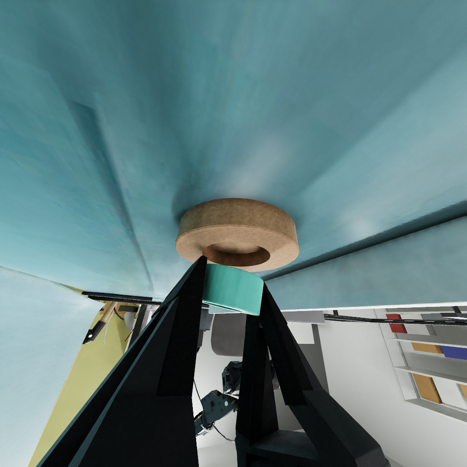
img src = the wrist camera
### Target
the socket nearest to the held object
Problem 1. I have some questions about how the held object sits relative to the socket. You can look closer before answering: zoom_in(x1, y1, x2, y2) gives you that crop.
zoom_in(130, 220, 280, 370)
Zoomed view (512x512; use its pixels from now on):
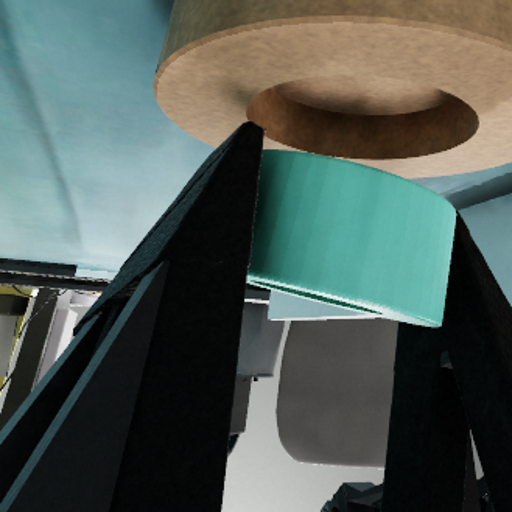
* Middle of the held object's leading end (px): (342, 189)
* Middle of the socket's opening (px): (361, 125)
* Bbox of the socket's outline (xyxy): [246, 75, 479, 159]
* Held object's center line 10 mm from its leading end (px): (329, 244)
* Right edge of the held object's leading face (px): (455, 215)
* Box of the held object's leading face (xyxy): [231, 147, 456, 222]
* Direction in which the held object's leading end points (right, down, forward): [0.22, -0.86, 0.45]
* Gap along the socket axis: 13.4 mm
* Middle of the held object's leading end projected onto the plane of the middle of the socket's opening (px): (346, 122)
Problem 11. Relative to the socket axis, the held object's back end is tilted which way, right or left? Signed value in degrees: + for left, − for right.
9.5
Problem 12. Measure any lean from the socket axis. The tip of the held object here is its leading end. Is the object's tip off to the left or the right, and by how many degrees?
The right, 9.5°
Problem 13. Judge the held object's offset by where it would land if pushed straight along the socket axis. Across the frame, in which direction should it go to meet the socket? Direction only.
right
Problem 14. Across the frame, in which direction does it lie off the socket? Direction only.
left
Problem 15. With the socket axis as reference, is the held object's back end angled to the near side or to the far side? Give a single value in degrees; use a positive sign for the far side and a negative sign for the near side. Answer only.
1.1
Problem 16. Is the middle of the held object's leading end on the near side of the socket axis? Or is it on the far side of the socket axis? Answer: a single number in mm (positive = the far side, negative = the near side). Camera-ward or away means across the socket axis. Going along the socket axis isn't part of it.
-1.0
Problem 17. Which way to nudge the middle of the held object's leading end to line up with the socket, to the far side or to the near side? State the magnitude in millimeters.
1.0 mm to the far side
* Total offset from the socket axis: 3.3 mm
